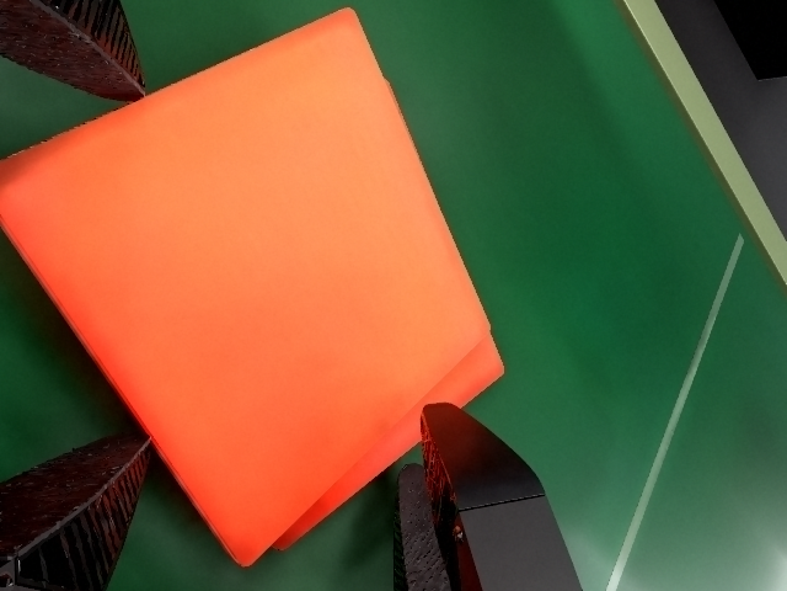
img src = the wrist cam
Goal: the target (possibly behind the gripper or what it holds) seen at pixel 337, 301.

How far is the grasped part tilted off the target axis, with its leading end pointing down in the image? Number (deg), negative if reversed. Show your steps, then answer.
Leading end at x=283, y=275
10 mm back along its center line: x=298, y=276
If it were straight, that would be at x=297, y=272
The difference has a component of 3.5 px down in the image
At about 3.05 px/mm, that's 3.5 / 3.05 = 1.1 mm
Its tail end leans asin(1.1 / 10) = 6° that way, so its leading end points up in the image
Answer: -6
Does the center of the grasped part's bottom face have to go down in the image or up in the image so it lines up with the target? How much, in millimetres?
down, 11.7 mm
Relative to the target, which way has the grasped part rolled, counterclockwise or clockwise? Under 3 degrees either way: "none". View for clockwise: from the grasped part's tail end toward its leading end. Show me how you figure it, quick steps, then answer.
Across its leading end, its midline runs from x=176, y=82 to x=367, y=426
Matched to the target, that would run from x=199, y=74 to x=352, y=439
So it's rolled about 7° counterclockwise
Answer: counterclockwise
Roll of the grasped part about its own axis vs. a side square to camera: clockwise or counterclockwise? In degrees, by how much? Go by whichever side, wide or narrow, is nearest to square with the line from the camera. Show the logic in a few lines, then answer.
Across its leading end, its midline runs from x=176, y=82 to x=367, y=426
Square to the camera, that would run from x=295, y=73 to x=271, y=474
So it's rolled about 36° counterclockwise
Answer: counterclockwise, 36 degrees
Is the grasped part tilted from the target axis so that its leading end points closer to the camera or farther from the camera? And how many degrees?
closer, 1 degree
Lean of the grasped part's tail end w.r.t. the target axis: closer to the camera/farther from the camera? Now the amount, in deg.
farther, 1 degree
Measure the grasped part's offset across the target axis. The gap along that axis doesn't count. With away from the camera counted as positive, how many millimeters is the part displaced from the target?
-26.7 mm
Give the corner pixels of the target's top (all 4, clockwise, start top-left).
x=69, y=190, x=387, y=75, x=507, y=371, x=277, y=569
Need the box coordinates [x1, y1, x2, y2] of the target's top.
[69, 75, 507, 569]
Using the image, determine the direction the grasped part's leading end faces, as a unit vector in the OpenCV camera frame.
[-0.62, -0.06, 0.78]
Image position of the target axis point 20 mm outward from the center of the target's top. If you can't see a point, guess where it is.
x=366, y=298
